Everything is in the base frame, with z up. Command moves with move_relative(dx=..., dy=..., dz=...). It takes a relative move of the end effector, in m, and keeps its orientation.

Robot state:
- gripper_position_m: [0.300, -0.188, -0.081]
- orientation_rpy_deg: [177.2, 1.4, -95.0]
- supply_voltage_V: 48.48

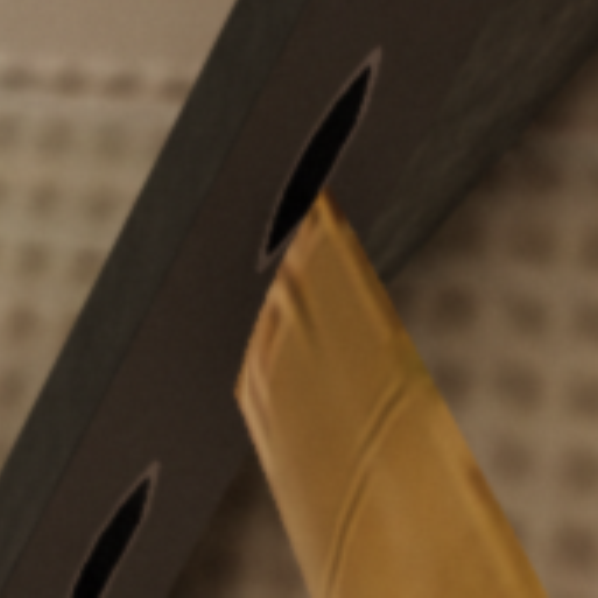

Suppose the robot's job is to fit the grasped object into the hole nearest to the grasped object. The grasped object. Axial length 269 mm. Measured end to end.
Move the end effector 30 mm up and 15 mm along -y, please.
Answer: move_relative(dx=0.000, dy=-0.015, dz=0.030)
